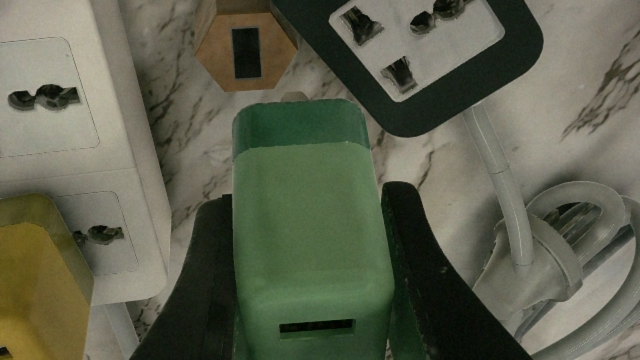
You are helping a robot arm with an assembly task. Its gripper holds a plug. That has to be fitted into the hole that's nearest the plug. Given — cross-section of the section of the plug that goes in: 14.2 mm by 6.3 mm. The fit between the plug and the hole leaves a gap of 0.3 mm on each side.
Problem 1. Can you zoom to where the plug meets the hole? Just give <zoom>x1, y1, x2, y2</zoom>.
<zoom>70, 0, 400, 330</zoom>
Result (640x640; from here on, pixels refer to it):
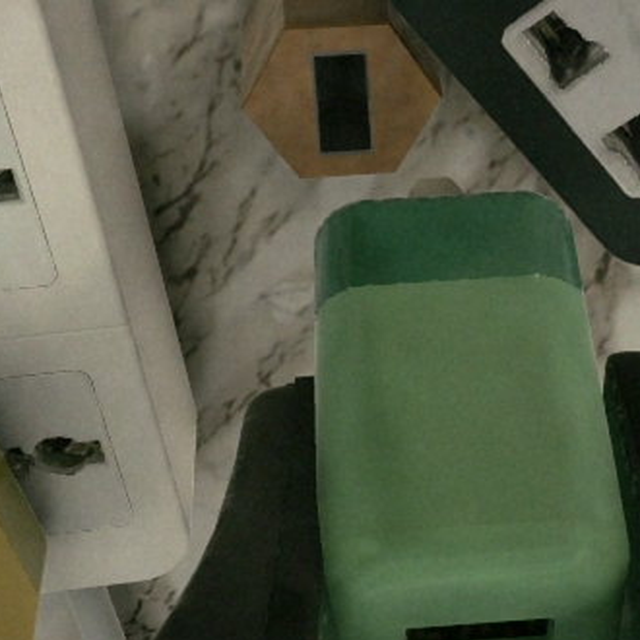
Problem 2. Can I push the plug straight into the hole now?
Not yet. Swing the plug's rear end 7° closer to the camera, pivoting on its leading end. Shift the plug 9.9 mm left. Then guide it straight in.
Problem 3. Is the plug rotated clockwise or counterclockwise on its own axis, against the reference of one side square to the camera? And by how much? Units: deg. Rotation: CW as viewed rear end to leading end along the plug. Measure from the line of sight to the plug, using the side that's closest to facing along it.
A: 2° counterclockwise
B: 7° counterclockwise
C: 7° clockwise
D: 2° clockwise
D
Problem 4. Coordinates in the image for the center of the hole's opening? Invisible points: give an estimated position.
[342, 104]
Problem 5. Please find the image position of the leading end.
[435, 220]
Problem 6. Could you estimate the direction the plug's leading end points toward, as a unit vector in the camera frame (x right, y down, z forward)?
[-0.09, -0.75, 0.66]
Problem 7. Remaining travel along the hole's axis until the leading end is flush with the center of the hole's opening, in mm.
28.1 mm
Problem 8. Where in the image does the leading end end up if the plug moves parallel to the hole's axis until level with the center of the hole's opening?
[416, 97]
